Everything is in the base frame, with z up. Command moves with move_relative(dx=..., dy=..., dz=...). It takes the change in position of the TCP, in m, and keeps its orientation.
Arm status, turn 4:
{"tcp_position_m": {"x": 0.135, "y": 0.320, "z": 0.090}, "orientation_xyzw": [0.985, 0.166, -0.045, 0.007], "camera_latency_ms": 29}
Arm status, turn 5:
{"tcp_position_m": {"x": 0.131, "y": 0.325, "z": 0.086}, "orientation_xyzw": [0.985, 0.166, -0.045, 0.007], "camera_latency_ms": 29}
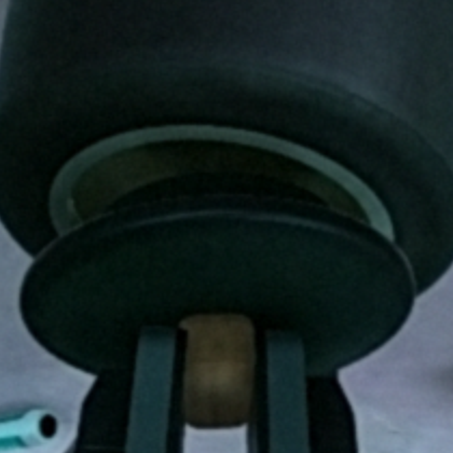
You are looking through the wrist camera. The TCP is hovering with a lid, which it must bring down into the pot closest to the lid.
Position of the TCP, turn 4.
{"x": 0.135, "y": 0.320, "z": 0.090}

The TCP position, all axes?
{"x": 0.131, "y": 0.325, "z": 0.086}
